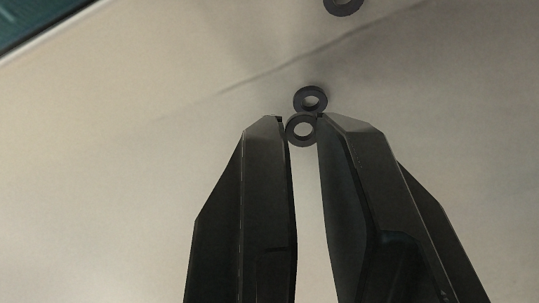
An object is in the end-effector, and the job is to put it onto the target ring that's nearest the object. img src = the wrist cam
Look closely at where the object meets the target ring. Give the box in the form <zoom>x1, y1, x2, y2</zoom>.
<zoom>230, 60, 340, 170</zoom>
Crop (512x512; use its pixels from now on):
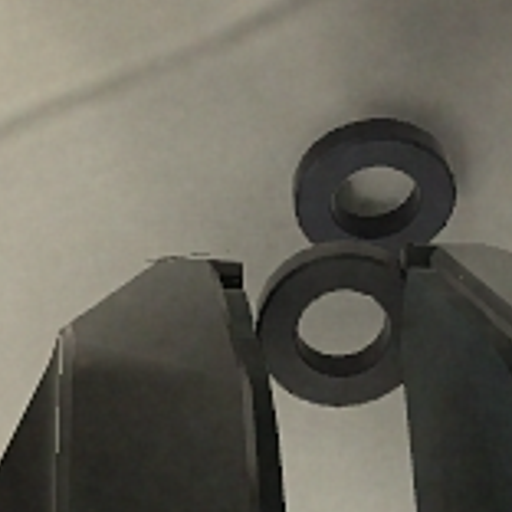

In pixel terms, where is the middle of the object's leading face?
[339, 315]

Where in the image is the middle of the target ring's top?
[375, 203]

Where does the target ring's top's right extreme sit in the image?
[457, 189]

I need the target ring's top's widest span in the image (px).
164

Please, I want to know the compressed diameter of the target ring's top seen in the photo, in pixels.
126

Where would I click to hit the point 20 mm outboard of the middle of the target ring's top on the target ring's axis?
[418, 448]

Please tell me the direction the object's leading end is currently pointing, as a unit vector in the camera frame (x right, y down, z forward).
[-0.02, -0.51, 0.86]

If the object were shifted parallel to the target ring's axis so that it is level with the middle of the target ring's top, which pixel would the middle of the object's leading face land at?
[324, 213]

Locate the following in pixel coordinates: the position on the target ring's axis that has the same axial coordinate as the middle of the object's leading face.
[393, 305]

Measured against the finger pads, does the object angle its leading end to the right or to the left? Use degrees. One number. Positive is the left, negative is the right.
0

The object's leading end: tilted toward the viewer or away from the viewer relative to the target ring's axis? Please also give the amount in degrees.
14° away

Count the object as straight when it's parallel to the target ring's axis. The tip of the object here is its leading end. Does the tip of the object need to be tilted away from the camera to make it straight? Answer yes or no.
no
